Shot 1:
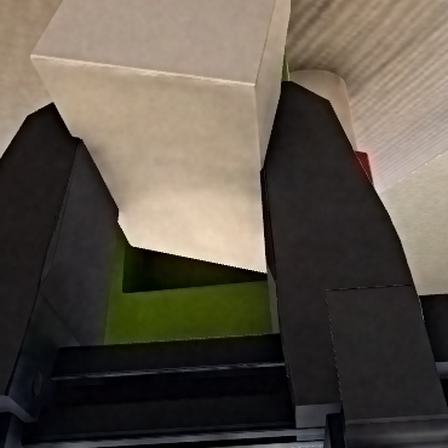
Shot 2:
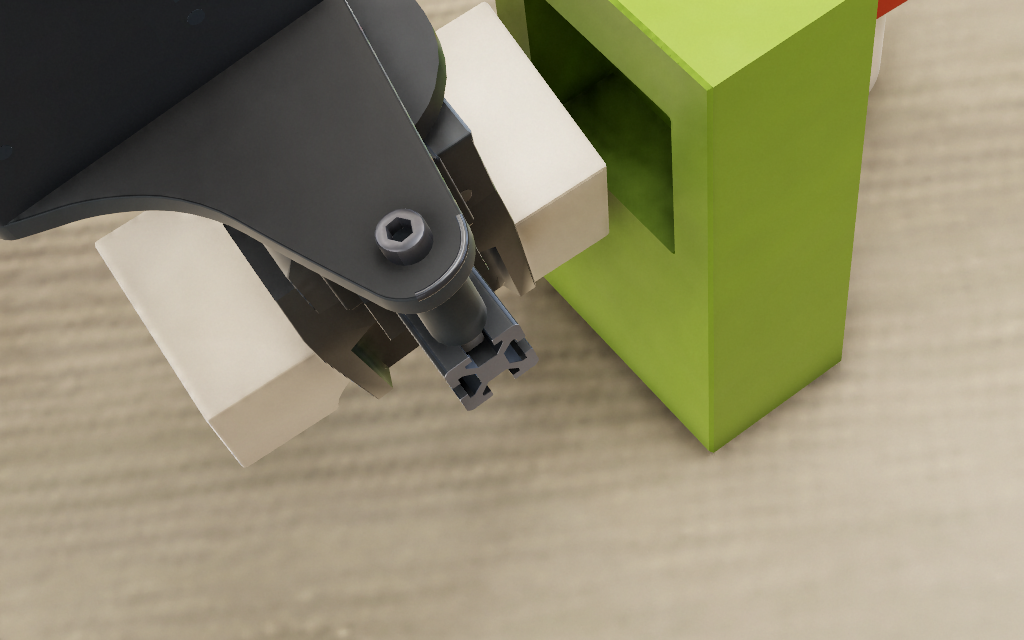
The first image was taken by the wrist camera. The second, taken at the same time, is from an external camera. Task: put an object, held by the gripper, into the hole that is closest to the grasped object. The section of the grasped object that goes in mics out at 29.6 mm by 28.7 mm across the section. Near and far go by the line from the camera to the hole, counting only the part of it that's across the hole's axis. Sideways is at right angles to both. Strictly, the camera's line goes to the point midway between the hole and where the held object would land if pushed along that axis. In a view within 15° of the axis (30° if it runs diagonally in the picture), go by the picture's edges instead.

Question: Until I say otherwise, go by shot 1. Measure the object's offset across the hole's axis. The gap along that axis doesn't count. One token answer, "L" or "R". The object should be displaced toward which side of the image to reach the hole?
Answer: L

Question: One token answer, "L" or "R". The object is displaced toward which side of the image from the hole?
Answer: R

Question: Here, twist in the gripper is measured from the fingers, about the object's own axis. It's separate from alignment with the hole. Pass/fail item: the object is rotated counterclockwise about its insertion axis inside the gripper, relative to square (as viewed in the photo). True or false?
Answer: False

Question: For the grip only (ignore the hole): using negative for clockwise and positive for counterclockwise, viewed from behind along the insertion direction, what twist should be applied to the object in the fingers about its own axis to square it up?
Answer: 15°

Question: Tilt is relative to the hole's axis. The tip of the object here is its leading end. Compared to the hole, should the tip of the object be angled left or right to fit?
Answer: Right.

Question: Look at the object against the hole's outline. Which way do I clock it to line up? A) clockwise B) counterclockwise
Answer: B

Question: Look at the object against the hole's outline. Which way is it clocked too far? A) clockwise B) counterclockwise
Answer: A

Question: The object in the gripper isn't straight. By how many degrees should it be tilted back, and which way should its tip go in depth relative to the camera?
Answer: 3°, tip away from the camera

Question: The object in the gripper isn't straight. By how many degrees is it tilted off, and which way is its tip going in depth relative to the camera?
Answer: 3°, tip toward the camera

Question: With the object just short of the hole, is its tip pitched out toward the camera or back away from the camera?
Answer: Out toward the camera
